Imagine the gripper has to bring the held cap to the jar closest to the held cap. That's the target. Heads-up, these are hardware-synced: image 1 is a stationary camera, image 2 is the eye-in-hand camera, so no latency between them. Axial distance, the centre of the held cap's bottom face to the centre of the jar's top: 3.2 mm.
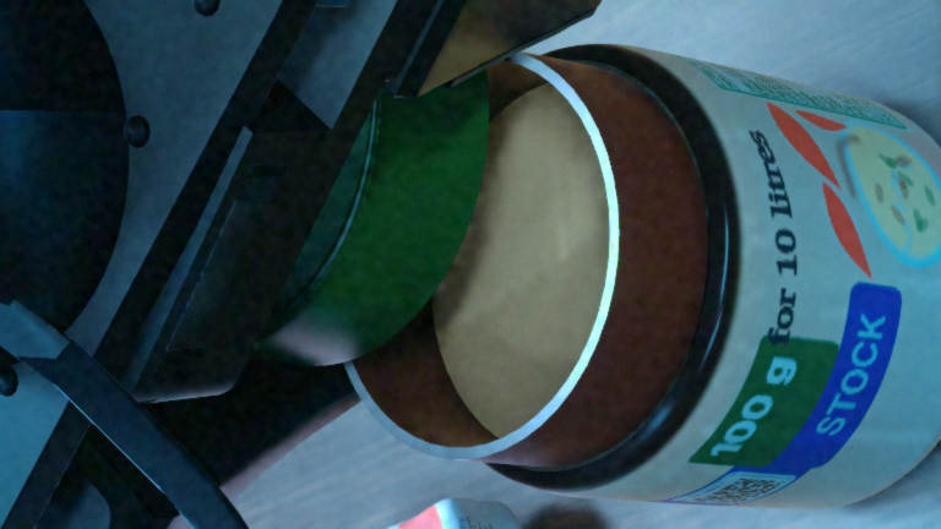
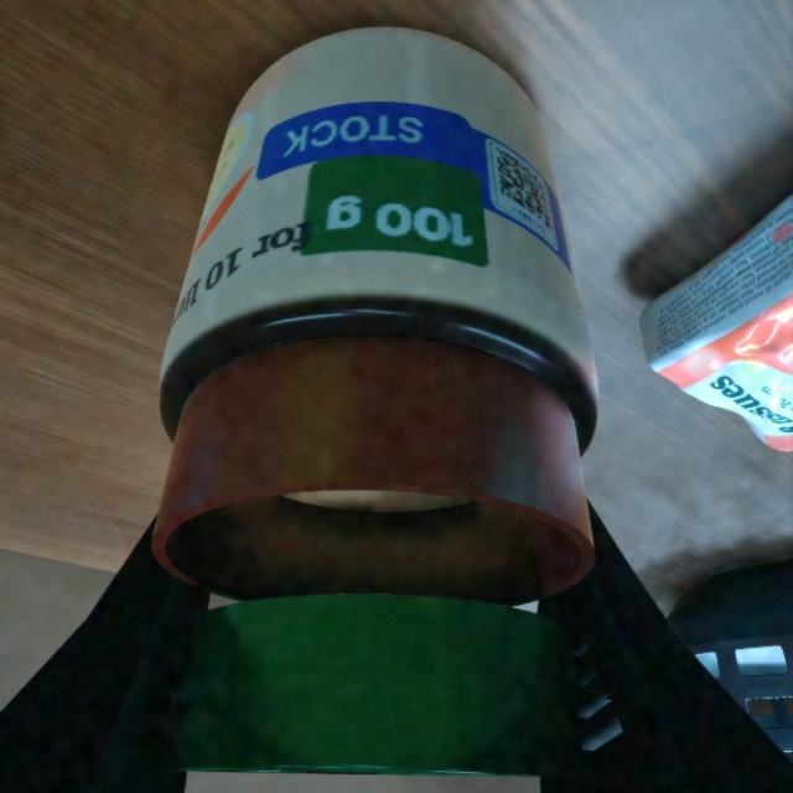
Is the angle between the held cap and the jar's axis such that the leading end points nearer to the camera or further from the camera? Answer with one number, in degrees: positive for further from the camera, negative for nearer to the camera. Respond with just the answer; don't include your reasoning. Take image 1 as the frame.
0
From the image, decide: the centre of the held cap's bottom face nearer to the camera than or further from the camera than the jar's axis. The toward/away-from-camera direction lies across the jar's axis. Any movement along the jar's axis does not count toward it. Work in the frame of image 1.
further
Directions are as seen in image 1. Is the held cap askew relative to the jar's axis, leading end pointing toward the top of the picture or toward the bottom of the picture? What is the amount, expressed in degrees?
0°
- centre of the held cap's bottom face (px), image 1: (331, 139)
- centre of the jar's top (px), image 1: (467, 252)
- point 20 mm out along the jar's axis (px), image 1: (363, 237)
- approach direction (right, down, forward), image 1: [0.71, 0.10, 0.69]
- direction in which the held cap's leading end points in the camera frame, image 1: [0.72, 0.10, 0.69]
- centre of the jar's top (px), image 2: (374, 570)
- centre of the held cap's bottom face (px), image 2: (377, 640)
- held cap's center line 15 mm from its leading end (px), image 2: (375, 735)
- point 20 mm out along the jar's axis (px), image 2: (369, 734)
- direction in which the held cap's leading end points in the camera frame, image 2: [0.01, -0.85, 0.52]
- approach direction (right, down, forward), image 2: [0.02, -0.85, 0.53]
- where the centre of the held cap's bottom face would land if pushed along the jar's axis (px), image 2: (378, 621)
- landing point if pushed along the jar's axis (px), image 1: (347, 141)
